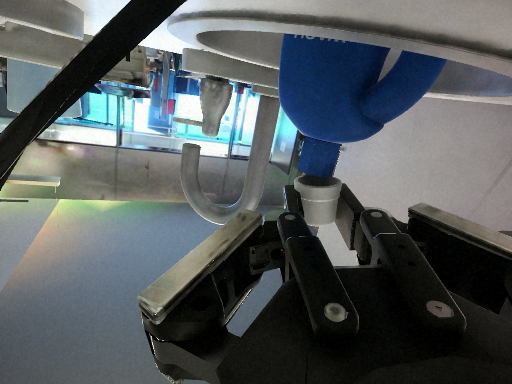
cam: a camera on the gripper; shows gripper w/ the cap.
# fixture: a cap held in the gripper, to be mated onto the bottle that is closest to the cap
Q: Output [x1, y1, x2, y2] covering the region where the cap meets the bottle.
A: [280, 140, 380, 240]
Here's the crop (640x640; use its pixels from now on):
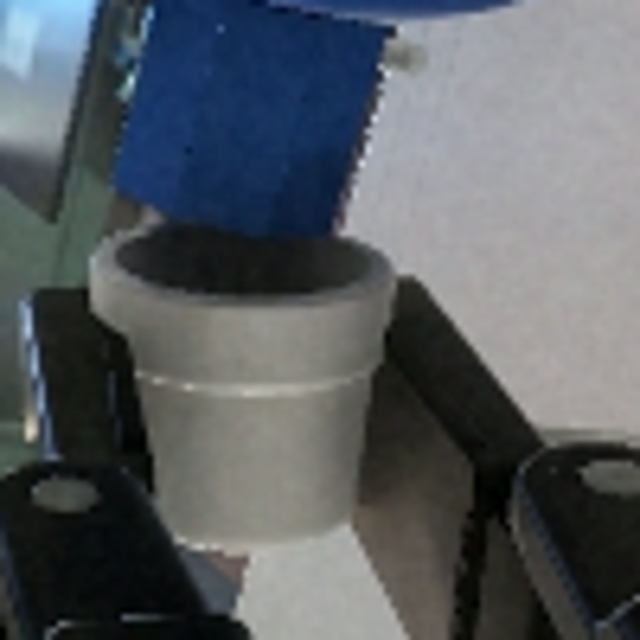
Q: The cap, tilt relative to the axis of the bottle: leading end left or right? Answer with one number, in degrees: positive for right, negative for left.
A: -11.3
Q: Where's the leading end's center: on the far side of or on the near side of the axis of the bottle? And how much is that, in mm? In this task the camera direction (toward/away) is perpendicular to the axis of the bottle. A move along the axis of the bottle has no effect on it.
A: Hard to tell from this view: somewhere between 6 mm to the near side and 5 mm to the far side. I'd look again from closer, or from another side.
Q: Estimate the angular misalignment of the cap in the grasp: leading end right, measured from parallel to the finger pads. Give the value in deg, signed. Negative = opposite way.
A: +1.2
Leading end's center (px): (241, 258)
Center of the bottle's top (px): (219, 201)
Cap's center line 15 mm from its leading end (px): (233, 421)
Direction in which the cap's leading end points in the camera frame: [-0.02, -0.95, -0.32]
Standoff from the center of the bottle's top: 4 mm
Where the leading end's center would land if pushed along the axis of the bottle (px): (252, 217)
